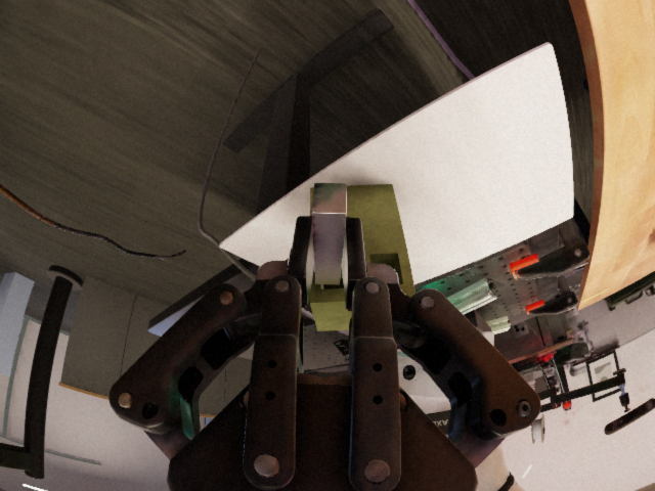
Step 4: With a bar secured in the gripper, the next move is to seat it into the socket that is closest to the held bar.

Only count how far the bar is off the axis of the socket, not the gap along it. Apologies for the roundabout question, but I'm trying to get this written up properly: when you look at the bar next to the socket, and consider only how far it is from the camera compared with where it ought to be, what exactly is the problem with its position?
It's too close to the camera
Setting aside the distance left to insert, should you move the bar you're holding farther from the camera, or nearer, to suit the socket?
Farther
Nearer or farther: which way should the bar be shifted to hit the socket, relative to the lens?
Farther
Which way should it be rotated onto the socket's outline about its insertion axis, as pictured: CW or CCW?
CCW
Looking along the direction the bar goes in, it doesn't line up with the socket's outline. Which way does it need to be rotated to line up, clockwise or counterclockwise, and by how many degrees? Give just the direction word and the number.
counterclockwise 3.7
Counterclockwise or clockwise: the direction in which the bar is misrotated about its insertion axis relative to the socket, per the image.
clockwise
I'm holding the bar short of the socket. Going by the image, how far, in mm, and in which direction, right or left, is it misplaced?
4.2 mm, left
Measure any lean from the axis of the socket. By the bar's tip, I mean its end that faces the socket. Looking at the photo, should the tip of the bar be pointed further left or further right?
It should be pointed further right.
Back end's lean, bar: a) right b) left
a
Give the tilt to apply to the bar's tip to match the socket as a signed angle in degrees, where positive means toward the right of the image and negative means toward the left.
+3.3°
